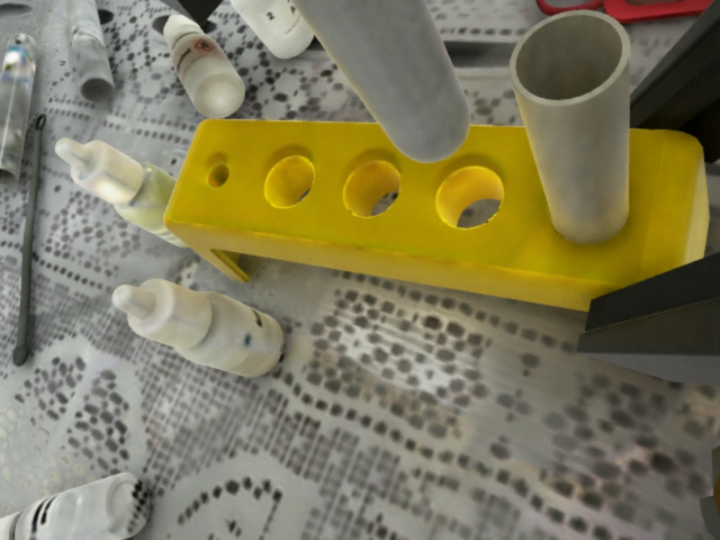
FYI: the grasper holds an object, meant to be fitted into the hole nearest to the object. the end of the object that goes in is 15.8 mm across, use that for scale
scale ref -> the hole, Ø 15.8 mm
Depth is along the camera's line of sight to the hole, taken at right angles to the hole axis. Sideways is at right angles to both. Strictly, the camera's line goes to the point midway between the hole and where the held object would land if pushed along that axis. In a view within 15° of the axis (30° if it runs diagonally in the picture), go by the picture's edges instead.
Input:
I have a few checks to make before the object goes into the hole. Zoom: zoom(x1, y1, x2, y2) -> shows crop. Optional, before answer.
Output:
zoom(270, 0, 650, 380)
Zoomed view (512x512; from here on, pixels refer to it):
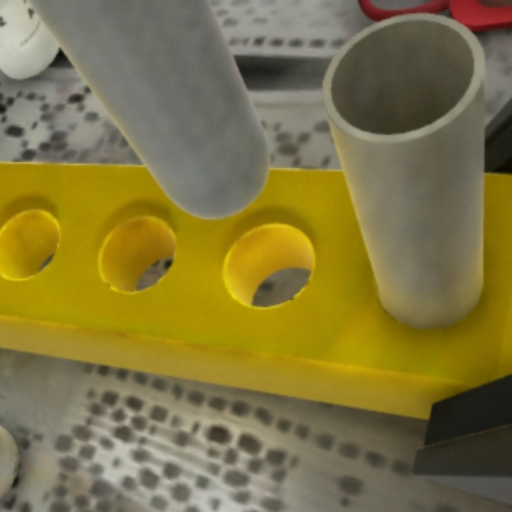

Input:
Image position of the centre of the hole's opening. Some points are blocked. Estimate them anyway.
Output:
[267, 265]

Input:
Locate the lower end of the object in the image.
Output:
[225, 184]

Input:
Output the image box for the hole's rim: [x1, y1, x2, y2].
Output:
[225, 226, 312, 306]

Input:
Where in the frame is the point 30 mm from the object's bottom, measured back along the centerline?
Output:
[144, 40]

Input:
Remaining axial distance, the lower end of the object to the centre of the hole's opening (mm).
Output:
31 mm

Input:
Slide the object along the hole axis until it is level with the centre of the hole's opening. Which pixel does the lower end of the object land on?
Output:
[276, 272]

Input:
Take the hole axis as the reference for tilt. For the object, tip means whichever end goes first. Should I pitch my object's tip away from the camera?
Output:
Yes.

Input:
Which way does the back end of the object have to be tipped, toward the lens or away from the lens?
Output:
Toward the lens

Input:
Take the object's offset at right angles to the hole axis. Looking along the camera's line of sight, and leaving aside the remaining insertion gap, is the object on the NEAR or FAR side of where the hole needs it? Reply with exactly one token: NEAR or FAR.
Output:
NEAR

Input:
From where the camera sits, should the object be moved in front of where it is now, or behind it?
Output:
behind

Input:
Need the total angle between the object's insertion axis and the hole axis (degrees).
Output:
2°

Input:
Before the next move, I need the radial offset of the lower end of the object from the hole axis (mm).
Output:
2 mm
